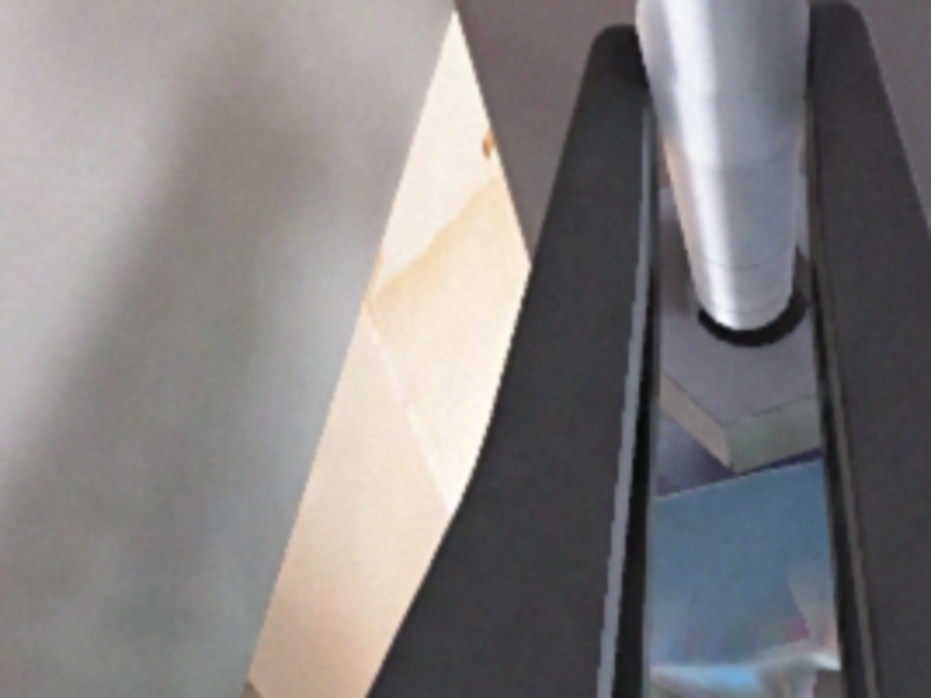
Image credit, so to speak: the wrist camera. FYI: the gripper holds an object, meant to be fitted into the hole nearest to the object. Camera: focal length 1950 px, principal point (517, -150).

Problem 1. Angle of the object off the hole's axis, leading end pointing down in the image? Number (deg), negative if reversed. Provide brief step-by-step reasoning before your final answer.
Leading end at (743, 280)
50 mm back along its center line: (736, 190)
If it were straight, that would be at (720, 140)
The difference has a component of 49.7 px down in the image
At about 10.8 px/mm, that's 49.7 / 10.8 = 4.6 mm
Its back end leans asin(4.6 / 50) = 5° that way, so its leading end points up in the image
=> -5
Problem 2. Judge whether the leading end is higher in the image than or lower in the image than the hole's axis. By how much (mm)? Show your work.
Leading end at (743, 280), hole at (749, 284)
Gap along the axis ≈ 2.2 mm
Pushed straight in, it lands at (744, 285)
Its miss has a component of 0.9 px down in the image
Scale that way ≈ 8.75 px/mm
Offset = 0.9 / 8.75 = 0.1 mm
=> 0.1 mm lower
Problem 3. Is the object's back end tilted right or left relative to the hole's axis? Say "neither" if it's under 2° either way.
neither
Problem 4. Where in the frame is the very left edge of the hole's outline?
(685, 286)
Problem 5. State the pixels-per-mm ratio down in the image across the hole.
8.7
